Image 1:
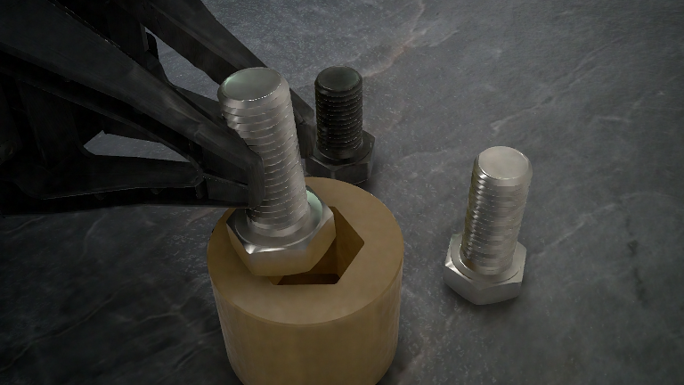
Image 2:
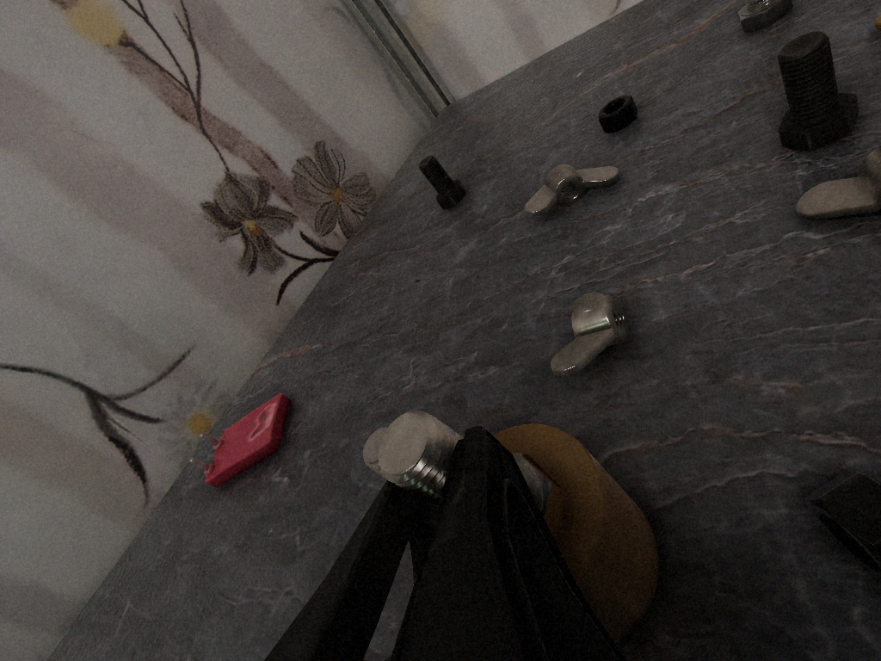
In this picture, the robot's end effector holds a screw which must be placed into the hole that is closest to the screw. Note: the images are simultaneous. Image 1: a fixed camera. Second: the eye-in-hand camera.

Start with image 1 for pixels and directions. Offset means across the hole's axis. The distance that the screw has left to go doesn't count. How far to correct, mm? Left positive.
-5.5 mm

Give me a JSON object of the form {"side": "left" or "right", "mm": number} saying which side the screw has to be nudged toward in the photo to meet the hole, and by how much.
{"side": "right", "mm": 5.5}

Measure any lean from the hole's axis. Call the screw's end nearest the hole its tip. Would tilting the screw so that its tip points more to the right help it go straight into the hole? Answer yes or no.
no

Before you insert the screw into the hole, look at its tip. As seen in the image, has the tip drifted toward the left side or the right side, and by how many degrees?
The right side, 4 degrees

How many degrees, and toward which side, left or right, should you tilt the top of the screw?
4 degrees, right

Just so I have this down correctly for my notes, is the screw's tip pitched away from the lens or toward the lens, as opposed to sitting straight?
Toward

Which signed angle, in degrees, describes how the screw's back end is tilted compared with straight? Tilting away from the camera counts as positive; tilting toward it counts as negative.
+4°

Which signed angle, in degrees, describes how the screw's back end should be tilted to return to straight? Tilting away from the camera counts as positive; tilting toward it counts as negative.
-4°
